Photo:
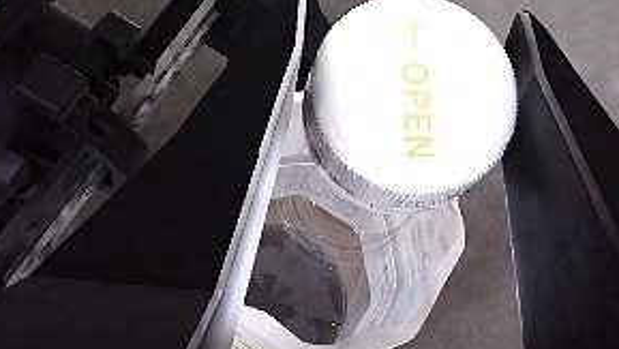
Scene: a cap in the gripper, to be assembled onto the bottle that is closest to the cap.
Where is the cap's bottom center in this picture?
[398, 118]
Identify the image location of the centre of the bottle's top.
[367, 166]
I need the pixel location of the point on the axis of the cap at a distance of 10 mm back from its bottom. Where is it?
[411, 98]
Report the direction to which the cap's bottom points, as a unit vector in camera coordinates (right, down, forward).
[-0.20, 0.39, 0.90]
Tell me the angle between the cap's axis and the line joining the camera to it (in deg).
20°
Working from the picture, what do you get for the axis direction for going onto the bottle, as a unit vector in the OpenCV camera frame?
[-0.24, 0.42, 0.88]
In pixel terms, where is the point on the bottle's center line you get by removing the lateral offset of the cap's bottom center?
[403, 114]
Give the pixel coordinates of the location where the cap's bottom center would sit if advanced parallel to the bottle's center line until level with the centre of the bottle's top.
[363, 169]
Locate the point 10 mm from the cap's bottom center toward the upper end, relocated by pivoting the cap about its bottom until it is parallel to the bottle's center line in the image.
[414, 96]
